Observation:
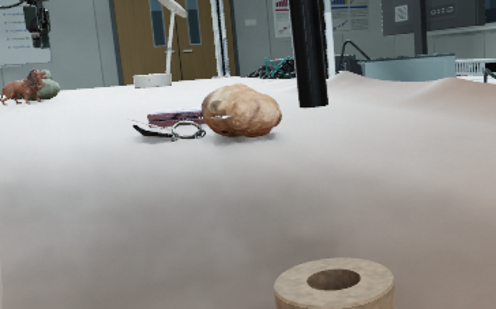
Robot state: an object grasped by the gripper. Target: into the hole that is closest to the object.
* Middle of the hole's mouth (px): (333, 279)
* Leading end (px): (314, 105)
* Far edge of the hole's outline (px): (332, 269)
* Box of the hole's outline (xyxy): [307, 268, 360, 290]
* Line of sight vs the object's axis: 83 deg
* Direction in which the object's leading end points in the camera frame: [0.10, 0.98, 0.17]
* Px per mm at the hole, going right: 4.9
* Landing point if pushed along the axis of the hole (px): (326, 278)
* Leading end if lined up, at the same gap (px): (321, 105)

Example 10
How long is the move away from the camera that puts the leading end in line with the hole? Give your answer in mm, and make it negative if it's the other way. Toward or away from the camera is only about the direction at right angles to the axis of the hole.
-1

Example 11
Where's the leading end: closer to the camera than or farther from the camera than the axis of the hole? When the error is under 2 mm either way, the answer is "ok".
ok

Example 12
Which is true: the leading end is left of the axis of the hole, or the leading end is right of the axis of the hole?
Left

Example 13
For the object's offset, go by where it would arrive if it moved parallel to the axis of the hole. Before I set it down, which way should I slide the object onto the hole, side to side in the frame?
Right

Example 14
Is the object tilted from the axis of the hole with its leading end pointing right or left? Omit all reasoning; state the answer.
Right
